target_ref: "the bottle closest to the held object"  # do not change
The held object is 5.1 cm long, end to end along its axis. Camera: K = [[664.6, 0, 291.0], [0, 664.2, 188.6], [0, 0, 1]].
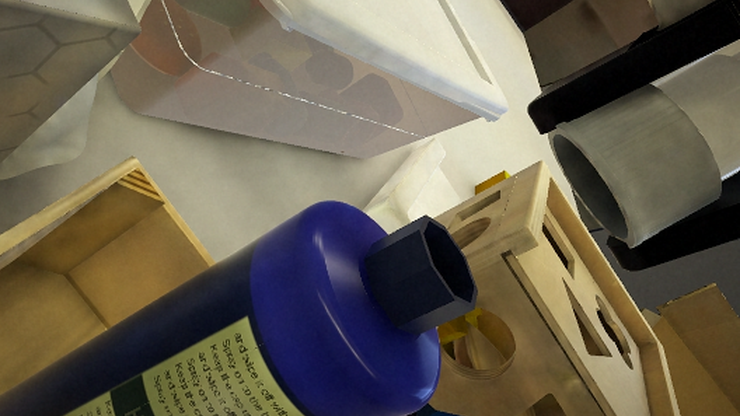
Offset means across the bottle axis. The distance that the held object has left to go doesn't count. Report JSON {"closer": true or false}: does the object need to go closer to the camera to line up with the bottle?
{"closer": true}
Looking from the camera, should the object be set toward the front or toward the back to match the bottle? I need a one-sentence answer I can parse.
It should be set toward the front.
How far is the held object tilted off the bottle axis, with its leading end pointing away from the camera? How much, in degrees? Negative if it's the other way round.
-19
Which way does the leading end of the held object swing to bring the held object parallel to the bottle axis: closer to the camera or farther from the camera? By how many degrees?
farther, 19°
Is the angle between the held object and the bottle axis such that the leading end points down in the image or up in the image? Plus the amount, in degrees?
down, 3°
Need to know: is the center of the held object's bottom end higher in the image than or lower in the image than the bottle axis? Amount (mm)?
higher, 0.9 mm
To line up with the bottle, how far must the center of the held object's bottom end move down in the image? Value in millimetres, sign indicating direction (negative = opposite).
0.9
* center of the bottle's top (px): (449, 260)
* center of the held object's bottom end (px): (588, 186)
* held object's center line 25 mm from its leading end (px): (709, 117)
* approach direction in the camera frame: [-0.75, 0.48, 0.46]
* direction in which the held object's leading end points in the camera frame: [-0.85, 0.51, 0.14]
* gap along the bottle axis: 31.1 mm
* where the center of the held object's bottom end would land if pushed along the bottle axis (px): (450, 255)
